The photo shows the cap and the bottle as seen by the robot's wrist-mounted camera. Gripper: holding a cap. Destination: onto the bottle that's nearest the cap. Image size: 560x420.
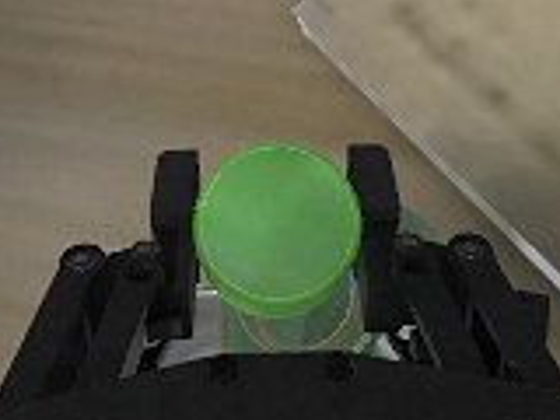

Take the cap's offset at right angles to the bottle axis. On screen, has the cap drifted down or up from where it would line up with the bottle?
Up
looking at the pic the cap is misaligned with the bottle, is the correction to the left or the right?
to the right
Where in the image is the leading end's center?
(275, 238)
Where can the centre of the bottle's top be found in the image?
(295, 290)
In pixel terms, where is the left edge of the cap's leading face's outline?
(197, 239)
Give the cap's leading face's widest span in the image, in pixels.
157 px
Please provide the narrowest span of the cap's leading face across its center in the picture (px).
156 px
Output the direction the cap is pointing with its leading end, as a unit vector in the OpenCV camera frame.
[0.00, 0.35, 0.94]
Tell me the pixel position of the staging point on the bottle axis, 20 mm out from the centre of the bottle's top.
(268, 273)
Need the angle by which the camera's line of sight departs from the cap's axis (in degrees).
10 degrees
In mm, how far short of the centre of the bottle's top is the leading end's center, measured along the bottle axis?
4.7 mm
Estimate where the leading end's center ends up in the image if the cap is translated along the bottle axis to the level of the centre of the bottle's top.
(281, 243)
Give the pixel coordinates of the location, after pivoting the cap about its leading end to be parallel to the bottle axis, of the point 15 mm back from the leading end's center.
(254, 222)
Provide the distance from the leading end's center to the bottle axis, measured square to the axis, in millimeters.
9.7 mm
